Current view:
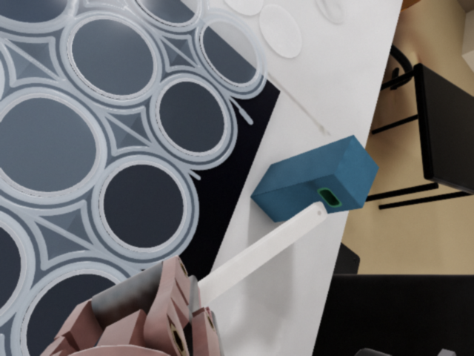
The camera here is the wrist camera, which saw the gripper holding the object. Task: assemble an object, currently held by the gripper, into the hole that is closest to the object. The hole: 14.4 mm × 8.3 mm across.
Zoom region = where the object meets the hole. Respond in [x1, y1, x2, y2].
[250, 160, 370, 280]
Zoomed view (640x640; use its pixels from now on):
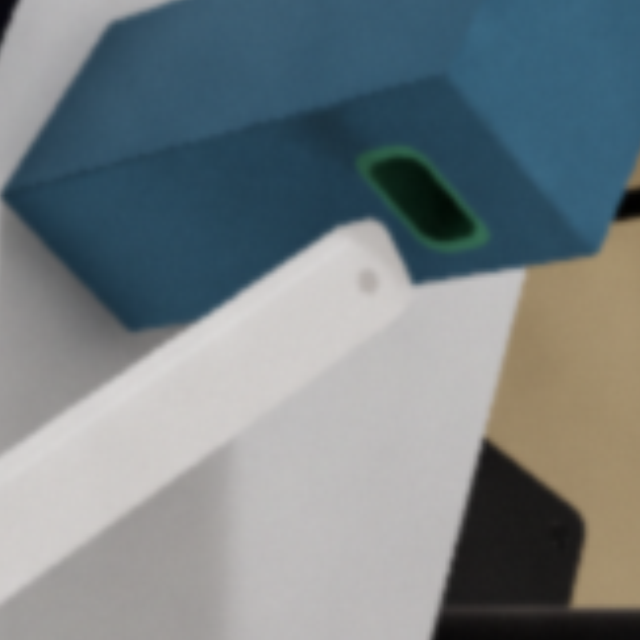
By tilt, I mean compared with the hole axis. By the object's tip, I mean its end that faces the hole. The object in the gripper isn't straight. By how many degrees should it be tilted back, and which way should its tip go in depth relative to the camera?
8°, tip toward the camera
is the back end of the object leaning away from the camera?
no
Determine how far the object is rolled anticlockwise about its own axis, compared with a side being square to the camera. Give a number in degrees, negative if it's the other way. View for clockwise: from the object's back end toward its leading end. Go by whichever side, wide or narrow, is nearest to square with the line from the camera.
-19
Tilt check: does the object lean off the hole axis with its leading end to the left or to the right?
right
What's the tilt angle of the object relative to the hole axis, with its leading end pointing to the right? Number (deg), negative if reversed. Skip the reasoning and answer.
+22
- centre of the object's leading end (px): (390, 256)
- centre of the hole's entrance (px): (422, 199)
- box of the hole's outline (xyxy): [368, 156, 475, 241]
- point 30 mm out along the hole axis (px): (327, 394)
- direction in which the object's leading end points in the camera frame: [0.76, -0.41, 0.50]
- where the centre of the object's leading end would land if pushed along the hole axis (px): (418, 197)
